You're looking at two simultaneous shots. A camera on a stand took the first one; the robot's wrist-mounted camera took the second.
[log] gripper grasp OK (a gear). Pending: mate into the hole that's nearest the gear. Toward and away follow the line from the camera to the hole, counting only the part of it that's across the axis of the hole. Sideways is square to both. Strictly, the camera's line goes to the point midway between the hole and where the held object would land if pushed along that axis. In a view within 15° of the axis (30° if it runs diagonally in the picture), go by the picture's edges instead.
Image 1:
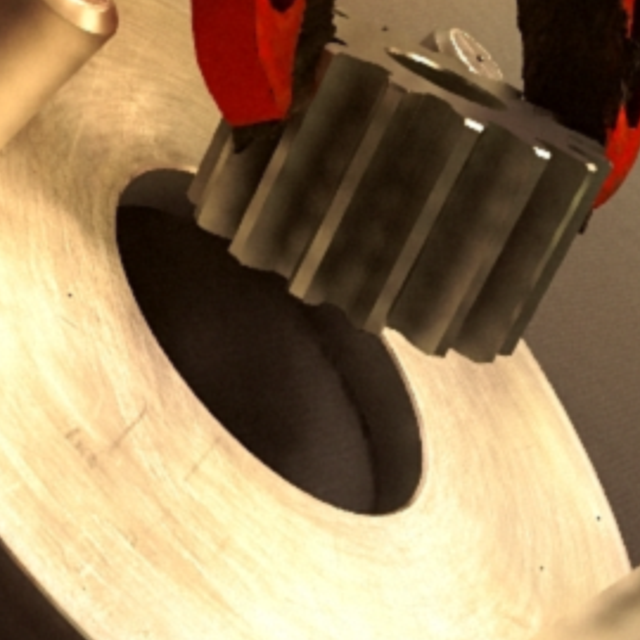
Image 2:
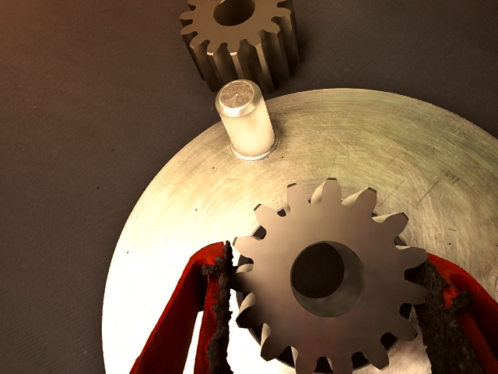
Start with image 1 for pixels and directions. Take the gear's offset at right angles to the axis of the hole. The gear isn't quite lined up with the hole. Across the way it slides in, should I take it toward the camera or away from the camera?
toward

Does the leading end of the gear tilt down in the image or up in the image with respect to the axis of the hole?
down

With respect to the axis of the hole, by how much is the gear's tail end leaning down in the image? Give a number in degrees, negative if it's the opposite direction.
-23
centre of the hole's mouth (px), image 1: x=279, y=333
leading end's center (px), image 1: x=350, y=272
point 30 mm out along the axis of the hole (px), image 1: x=464, y=179
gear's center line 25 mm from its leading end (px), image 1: x=445, y=80
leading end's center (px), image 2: x=315, y=269
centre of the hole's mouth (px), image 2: x=322, y=277
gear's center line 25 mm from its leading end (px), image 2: x=327, y=278
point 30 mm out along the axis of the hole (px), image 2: x=311, y=241
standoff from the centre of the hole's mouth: 11.6 mm
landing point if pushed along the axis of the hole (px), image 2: x=319, y=281
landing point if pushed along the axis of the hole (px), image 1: x=282, y=329

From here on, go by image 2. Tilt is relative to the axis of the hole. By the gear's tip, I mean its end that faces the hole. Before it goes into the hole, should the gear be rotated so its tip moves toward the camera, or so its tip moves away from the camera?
It should be rotated so its tip moves toward the camera.

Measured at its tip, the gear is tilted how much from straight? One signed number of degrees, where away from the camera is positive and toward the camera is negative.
+23°

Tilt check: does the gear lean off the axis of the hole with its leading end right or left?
left

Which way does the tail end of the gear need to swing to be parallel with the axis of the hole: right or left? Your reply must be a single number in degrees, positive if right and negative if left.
-5
